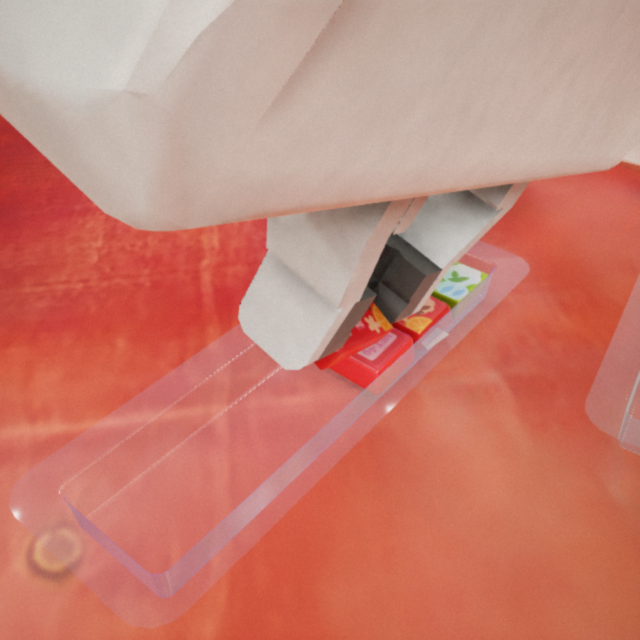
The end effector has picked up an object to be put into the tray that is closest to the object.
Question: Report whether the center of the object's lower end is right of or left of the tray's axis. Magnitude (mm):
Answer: right, 1.8 mm
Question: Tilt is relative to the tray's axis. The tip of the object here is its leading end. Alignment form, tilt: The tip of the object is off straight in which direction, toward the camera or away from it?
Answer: The tip is off straight by 3° away from the camera.
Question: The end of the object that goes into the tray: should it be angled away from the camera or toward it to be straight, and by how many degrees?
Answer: Toward the camera, 3°
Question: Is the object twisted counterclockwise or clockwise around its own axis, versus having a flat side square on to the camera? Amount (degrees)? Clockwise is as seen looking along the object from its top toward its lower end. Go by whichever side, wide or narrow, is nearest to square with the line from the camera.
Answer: clockwise, 11 degrees
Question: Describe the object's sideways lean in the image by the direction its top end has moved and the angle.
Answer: Right, 37°
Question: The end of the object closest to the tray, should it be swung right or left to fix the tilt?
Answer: It should be swung right.
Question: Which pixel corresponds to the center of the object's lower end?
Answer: [327, 328]
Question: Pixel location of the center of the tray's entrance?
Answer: [318, 356]
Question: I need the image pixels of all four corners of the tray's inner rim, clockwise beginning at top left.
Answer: [56, 490], [410, 230], [498, 265], [157, 580]
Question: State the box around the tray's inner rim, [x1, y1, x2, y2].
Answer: [56, 230, 498, 580]
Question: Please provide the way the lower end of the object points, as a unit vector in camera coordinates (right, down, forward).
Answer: [-0.62, 0.58, 0.53]
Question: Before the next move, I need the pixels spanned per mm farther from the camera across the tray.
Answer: 2.9
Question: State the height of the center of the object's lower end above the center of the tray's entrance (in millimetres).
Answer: 9.0 mm
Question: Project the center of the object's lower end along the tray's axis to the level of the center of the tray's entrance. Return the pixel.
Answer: [326, 358]
